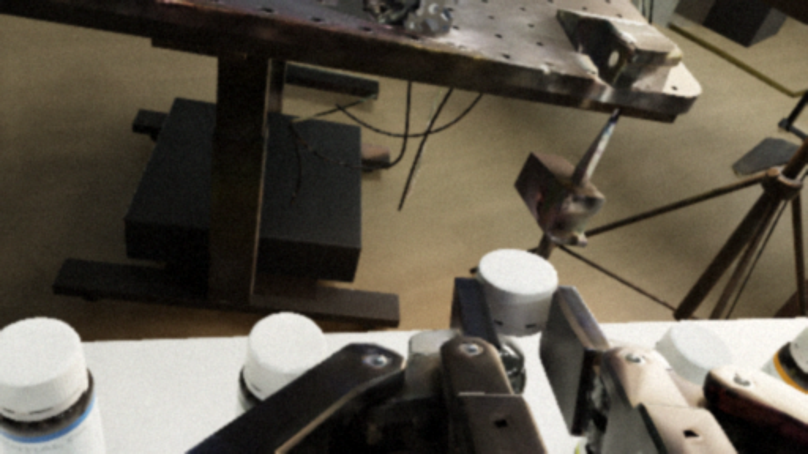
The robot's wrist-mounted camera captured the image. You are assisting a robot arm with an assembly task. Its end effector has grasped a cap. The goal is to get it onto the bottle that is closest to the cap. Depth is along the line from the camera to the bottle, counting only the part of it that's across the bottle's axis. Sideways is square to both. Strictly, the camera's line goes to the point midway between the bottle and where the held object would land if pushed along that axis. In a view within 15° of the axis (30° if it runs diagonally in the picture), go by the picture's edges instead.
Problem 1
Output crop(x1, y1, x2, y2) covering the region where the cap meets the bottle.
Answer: crop(350, 210, 590, 450)
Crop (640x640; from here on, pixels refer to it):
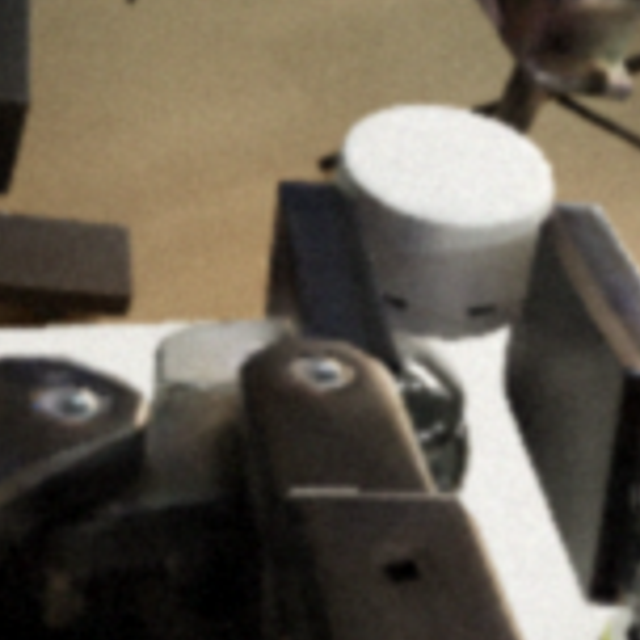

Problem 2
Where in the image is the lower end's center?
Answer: (425, 272)

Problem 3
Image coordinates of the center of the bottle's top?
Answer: (398, 381)

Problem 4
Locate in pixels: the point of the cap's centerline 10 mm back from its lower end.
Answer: (441, 192)

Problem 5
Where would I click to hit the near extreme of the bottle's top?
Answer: (374, 430)

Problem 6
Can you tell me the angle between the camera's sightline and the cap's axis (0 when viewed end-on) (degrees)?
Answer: 53 deg

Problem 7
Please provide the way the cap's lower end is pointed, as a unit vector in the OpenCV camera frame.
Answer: [-0.07, 0.85, 0.52]

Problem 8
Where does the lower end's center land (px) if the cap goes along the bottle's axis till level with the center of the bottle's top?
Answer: (354, 414)

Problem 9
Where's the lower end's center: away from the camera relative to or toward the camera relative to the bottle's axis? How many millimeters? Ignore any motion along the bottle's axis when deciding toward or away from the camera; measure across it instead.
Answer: toward, 7.5 mm

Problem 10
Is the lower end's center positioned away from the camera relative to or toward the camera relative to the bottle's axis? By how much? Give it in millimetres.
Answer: toward, 7.5 mm

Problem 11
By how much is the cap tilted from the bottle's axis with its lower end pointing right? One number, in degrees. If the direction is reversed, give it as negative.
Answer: 12

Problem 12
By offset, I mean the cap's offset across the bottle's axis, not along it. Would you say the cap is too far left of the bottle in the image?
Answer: Yes

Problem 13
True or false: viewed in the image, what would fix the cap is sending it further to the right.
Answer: True

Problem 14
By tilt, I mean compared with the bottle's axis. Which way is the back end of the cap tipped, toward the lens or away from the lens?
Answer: Away from the lens

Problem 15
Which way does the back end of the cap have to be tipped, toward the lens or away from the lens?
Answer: Toward the lens
